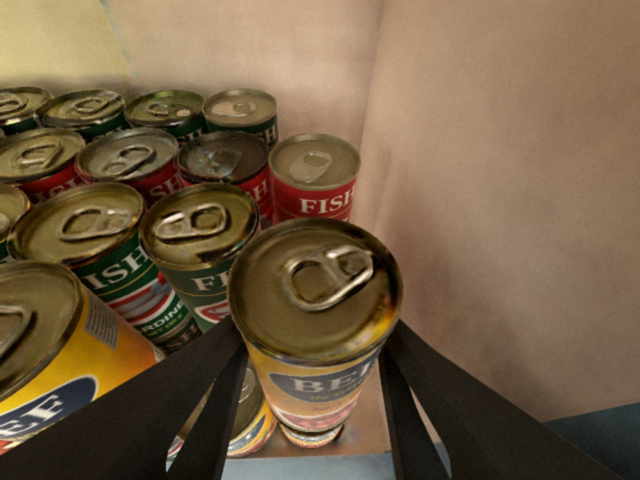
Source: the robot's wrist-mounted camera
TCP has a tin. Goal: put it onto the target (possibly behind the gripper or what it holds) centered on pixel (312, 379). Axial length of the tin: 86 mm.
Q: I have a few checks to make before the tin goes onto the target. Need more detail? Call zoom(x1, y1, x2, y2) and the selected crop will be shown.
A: zoom(150, 170, 450, 470)
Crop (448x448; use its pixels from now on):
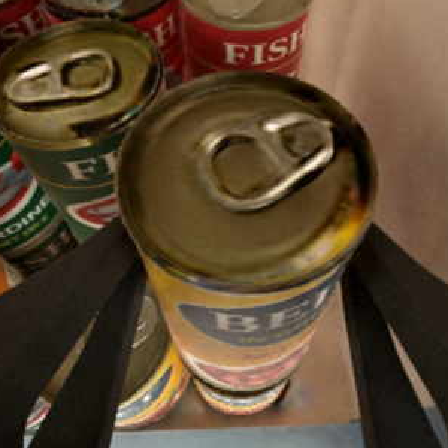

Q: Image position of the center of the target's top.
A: (242, 313)

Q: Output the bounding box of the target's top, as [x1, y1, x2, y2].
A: [171, 244, 311, 398]

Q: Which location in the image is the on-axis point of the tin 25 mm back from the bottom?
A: (244, 274)

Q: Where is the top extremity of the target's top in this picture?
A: (243, 244)

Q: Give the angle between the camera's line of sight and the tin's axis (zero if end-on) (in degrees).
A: 18°

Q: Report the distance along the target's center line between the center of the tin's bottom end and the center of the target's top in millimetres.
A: Unclear from nearly end-on: probably 6 to 25 mm. A side view would settle it.

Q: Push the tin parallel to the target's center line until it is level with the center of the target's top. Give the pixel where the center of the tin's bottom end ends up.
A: (242, 313)

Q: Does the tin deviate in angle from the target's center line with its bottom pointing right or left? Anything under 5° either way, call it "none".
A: none
